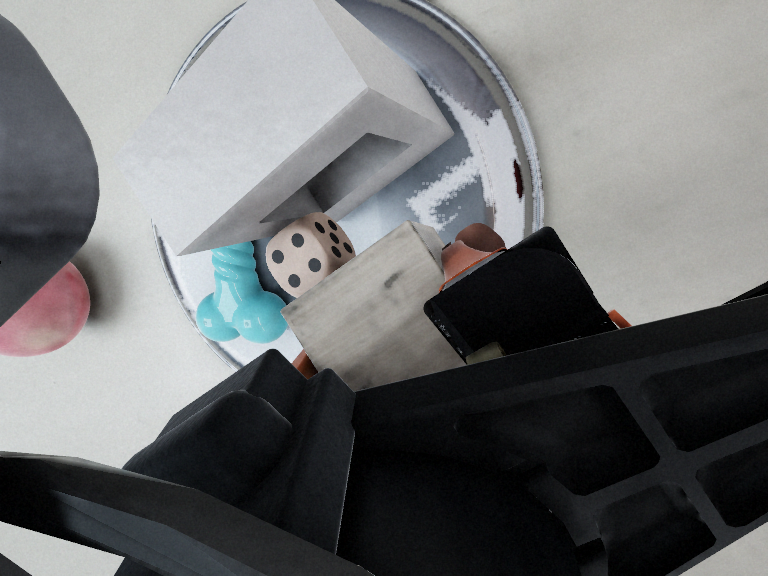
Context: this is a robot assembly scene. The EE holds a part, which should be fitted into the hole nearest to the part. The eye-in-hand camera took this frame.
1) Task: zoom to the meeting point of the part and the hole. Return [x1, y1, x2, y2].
[100, 10, 520, 430]
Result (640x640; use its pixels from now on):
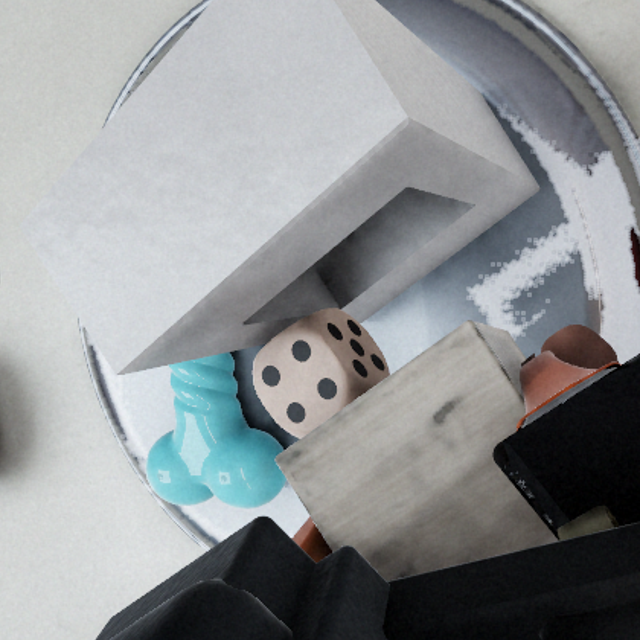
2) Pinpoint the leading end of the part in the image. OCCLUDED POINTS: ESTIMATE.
[403, 386]
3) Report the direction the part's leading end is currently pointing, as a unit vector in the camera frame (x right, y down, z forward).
[-0.54, -0.84, 0.06]
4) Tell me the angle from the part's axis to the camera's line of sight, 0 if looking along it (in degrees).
83°
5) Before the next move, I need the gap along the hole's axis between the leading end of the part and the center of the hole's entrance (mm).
32 mm
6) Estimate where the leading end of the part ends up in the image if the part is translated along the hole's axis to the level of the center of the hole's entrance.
[325, 264]
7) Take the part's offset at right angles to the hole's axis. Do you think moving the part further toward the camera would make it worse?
Yes
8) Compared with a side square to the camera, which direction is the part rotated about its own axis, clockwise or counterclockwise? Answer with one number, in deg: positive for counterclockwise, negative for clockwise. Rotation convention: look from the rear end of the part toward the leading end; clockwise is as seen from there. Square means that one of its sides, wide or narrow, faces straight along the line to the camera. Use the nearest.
16
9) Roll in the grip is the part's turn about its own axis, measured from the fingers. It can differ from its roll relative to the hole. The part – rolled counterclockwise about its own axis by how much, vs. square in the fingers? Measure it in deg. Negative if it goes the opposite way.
-2
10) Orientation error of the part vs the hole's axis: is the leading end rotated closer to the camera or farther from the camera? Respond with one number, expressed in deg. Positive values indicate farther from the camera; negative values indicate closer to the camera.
4
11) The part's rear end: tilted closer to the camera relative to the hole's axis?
Yes
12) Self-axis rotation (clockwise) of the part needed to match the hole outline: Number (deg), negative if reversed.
-9
